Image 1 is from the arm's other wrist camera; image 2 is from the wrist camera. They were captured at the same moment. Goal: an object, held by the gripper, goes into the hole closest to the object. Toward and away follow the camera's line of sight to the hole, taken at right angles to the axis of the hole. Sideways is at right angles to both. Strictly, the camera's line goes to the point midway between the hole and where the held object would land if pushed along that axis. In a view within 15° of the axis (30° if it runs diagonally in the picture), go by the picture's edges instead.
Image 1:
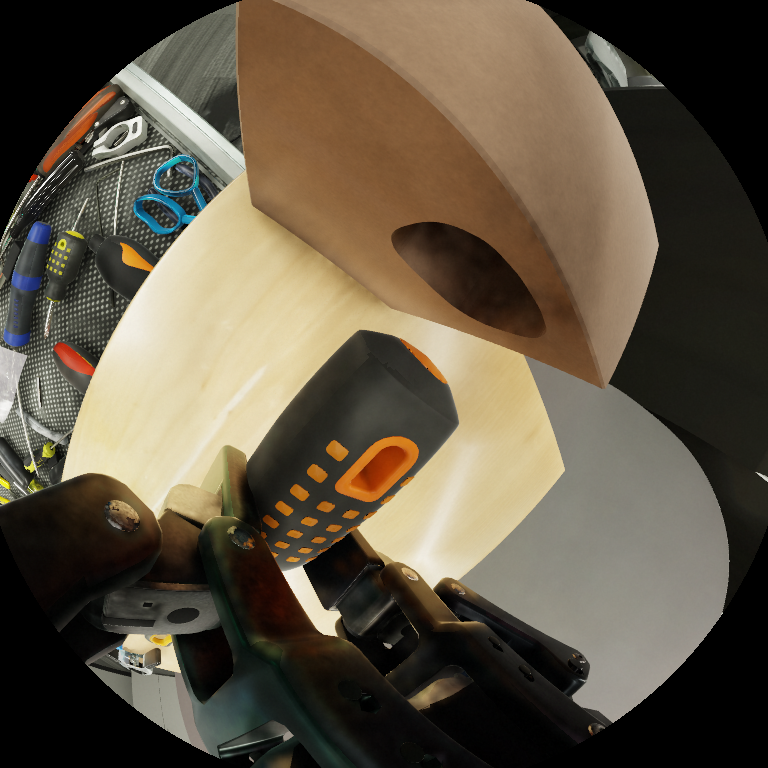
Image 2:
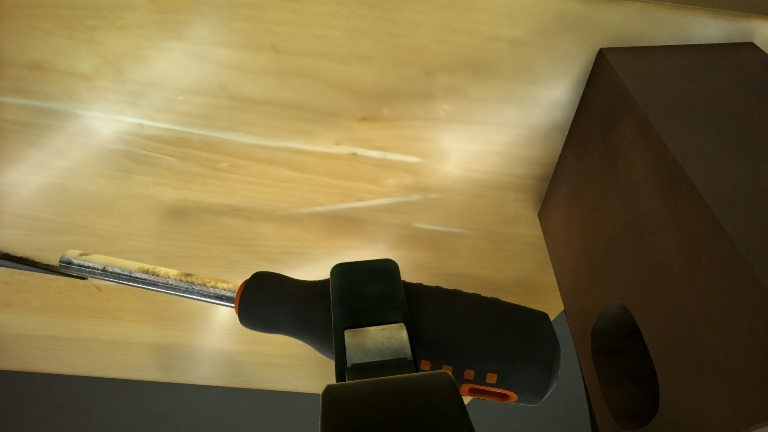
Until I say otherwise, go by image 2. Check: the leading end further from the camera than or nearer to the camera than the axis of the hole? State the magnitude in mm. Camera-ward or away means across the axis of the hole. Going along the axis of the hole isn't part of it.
further, 4.1 mm
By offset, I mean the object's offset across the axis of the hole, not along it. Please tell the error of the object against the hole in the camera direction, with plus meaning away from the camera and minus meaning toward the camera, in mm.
+4.1 mm
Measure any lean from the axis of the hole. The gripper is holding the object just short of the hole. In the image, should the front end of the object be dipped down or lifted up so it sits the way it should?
up
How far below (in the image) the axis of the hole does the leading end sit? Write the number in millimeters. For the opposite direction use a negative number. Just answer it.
-0.3
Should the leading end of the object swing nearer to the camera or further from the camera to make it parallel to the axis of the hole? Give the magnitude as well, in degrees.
further, 2°
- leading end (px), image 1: [427, 356]
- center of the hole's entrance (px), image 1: [465, 283]
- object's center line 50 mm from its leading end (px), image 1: [295, 496]
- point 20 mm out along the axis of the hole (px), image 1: [410, 362]
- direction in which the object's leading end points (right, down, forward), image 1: [0.66, -0.72, -0.22]
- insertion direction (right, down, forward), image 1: [0.58, -0.81, -0.08]
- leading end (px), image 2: [557, 362]
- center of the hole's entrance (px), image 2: [619, 364]
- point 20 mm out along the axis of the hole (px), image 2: [551, 363]
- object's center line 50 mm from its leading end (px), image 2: [402, 330]
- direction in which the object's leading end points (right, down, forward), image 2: [0.97, 0.15, -0.18]
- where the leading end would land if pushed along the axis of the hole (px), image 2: [612, 363]
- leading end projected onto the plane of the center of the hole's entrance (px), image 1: [470, 294]
